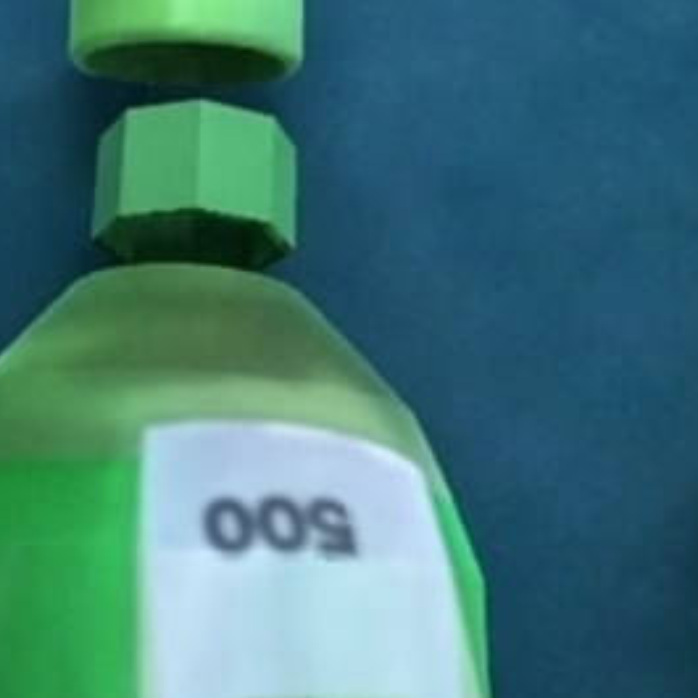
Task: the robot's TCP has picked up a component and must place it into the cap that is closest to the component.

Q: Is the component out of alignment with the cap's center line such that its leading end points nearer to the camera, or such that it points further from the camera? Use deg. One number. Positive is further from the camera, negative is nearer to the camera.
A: 16
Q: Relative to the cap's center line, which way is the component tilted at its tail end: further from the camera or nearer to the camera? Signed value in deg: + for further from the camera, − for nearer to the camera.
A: -16
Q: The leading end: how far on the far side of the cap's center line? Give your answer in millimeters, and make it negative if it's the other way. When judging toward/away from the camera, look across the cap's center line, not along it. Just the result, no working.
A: 1.6
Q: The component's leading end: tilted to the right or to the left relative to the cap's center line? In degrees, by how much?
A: Right, 1 degree
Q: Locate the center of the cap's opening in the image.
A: (185, 64)
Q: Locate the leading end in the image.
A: (197, 143)
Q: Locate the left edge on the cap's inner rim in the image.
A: (81, 60)
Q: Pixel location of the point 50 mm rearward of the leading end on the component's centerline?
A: (178, 542)
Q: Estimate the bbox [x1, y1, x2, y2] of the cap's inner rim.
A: [82, 40, 288, 84]
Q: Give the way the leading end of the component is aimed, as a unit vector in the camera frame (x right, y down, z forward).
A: [0.05, -0.91, 0.42]
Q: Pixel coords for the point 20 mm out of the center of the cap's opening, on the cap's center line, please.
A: (179, 215)
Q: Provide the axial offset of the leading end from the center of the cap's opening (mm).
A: 10.2 mm
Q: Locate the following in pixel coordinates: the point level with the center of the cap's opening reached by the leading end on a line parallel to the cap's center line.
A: (200, 67)
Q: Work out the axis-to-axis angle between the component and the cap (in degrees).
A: 16 degrees
